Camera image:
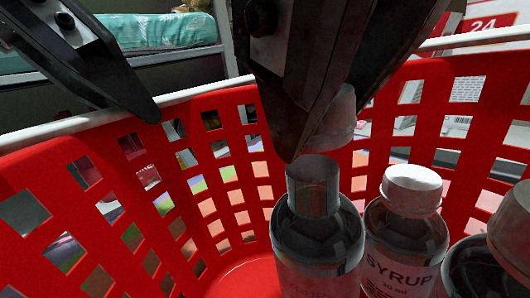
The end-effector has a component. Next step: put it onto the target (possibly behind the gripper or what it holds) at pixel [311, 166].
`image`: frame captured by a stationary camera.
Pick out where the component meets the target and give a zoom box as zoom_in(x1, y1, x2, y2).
zoom_in(260, 100, 380, 220)
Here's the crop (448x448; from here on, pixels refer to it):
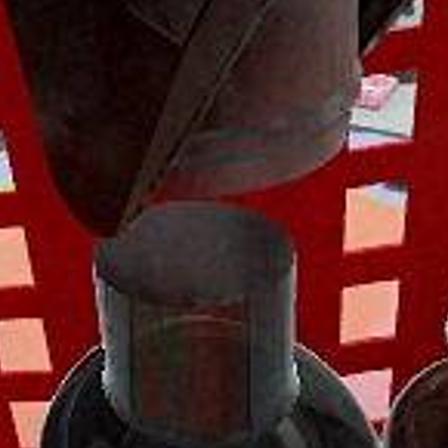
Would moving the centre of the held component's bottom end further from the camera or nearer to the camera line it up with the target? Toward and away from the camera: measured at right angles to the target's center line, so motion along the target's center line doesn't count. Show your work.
Bottom at [196, 132], target at [190, 247]
Gap along the axis ≈ 12.2 mm
Pushed straight on, it lands at [201, 236]
Its miss has a component of 10.4 px further from the camera
Scale that way ≈ 5.12 px/mm
Offset = 10.4 / 5.12 = 2.0 mm
So: nearer
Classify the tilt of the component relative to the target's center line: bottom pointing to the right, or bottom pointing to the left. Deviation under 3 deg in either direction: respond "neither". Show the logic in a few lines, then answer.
Bottom at [196, 132]
10 mm back along its center line: [191, 34]
If it were straight, that would be at [192, 34]
The difference has a component of 0.7 px to the left
At about 11.09 px/mm, that's 0.7 / 11.09 = 0.1 mm
Its upper end leans asin(0.1 / 10) = 1° that way, so its bottom points to the right
So: neither
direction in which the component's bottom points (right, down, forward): [0.16, 0.88, 0.45]
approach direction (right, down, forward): [0.15, 0.88, 0.45]
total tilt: 1 deg
